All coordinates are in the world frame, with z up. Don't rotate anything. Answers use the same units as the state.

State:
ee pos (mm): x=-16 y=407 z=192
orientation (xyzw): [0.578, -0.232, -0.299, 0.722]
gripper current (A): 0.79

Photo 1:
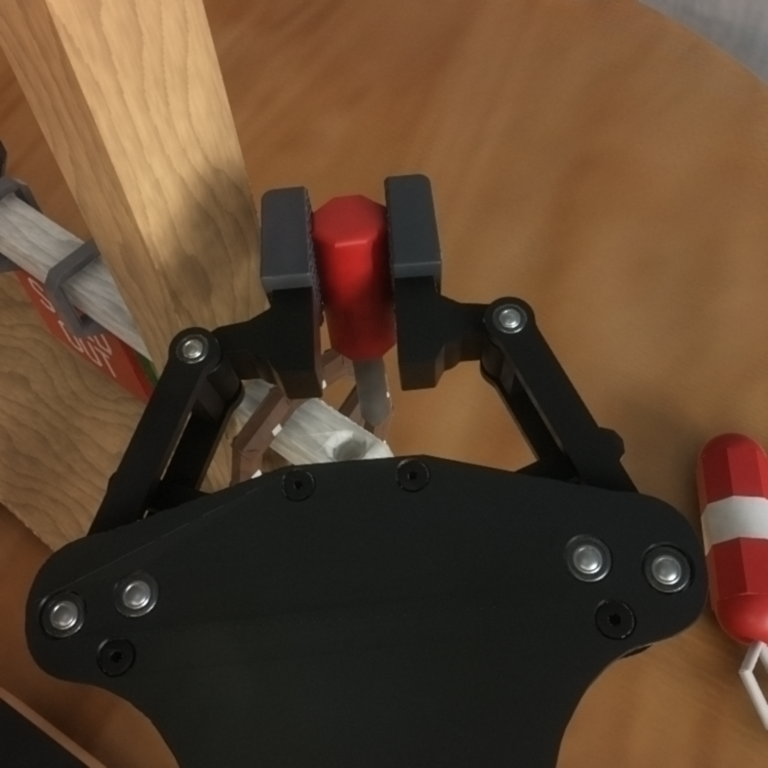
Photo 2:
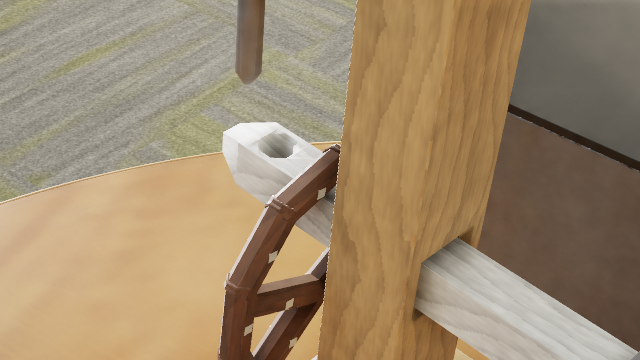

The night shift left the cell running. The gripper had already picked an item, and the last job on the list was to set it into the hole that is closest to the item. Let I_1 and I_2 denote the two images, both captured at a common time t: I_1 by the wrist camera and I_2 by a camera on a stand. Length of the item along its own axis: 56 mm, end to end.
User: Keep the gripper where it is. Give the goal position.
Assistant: x=-16 y=407 z=192
